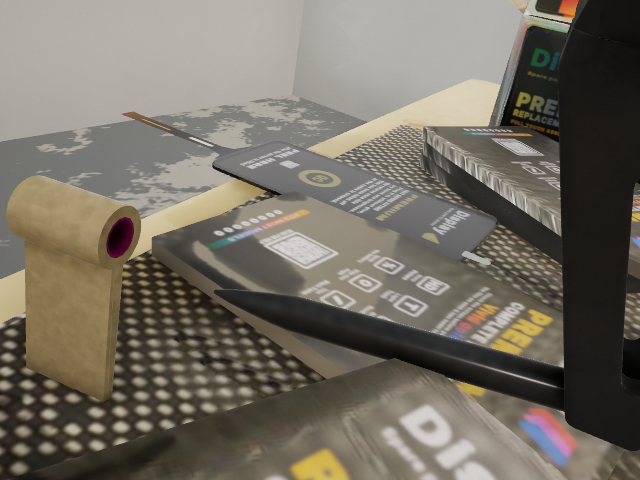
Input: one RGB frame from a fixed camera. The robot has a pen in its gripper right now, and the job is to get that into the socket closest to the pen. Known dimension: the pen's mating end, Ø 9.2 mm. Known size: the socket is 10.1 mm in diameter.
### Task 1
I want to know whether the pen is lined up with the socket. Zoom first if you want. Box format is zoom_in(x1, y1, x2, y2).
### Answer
zoom_in(70, 110, 370, 410)
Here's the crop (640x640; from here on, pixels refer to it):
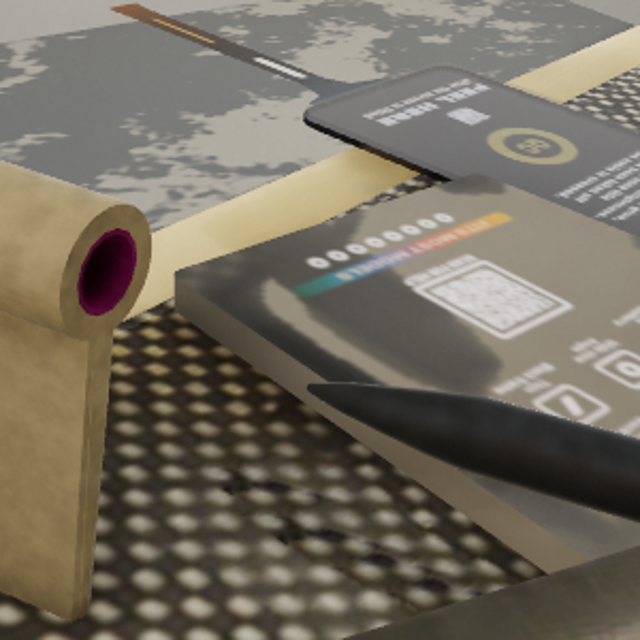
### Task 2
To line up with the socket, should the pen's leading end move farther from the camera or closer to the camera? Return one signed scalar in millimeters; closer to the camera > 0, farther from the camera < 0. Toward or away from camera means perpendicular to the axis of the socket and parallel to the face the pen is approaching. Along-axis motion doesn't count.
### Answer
4
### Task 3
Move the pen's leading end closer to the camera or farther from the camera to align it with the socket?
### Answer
closer
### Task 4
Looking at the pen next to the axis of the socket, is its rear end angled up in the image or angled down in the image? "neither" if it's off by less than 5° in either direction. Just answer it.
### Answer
neither
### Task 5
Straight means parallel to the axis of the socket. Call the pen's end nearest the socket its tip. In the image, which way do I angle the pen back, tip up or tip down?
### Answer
Tip up
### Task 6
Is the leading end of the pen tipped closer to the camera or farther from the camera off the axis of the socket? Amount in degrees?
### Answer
5° farther
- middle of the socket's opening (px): [107, 272]
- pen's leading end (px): [309, 387]
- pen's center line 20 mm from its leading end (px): [455, 428]
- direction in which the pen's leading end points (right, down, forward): [-0.92, -0.21, 0.32]
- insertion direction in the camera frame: [-0.92, -0.29, 0.25]
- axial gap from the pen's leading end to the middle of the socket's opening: 30 mm
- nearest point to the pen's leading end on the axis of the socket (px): [312, 344]
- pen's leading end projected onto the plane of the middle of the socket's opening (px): [108, 314]
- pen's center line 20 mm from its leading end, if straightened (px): [456, 440]
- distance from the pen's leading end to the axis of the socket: 6 mm
